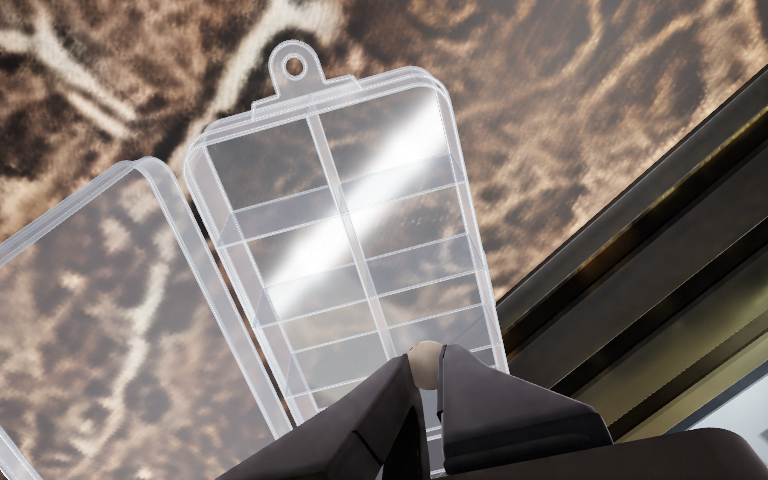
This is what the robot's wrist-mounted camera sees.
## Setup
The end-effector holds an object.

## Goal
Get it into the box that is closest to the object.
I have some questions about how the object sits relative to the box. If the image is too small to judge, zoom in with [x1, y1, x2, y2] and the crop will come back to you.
[320, 200, 580, 460]
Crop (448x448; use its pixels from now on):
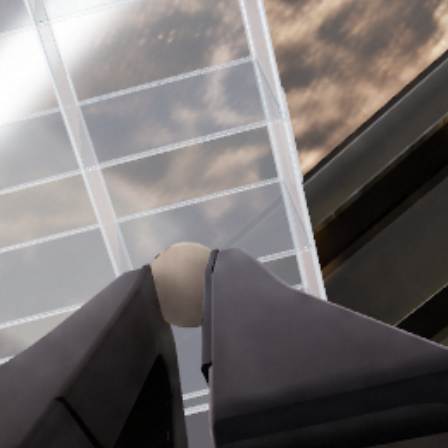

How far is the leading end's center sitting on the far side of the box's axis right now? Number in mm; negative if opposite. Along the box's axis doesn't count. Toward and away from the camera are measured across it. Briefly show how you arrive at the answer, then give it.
Leading end at (188, 281), box at (200, 209)
Gap along the axis ≈ 9.9 mm
Pushed straight in, it lands at (179, 240)
Its miss has a component of 24.9 px further from the camera
Scale that way ≈ 5.2 px/mm
Offset = 24.9 / 5.2 = 4.8 mm
=> 4.8

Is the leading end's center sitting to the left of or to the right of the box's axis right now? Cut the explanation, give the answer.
Left

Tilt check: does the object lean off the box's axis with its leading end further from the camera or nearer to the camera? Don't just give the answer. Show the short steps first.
Leading end at (188, 281)
10 mm back along its center line: (185, 296)
If it were straight, that would be at (198, 328)
The difference has a component of 27.2 px nearer to the camera
At about 5.52 px/mm, that's 27.2 / 5.52 = 4.9 mm
Its rear end leans asin(4.9 / 10) = 29° that way, so its leading end points further from the camera
=> Further

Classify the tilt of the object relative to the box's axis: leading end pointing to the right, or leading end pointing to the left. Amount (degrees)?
Right, 4°

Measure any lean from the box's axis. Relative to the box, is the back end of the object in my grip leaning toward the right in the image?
No

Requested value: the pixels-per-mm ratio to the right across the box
6.5

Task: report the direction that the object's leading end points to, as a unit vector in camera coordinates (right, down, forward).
[0.12, -0.01, 0.99]

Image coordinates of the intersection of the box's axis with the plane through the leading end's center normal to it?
(210, 250)
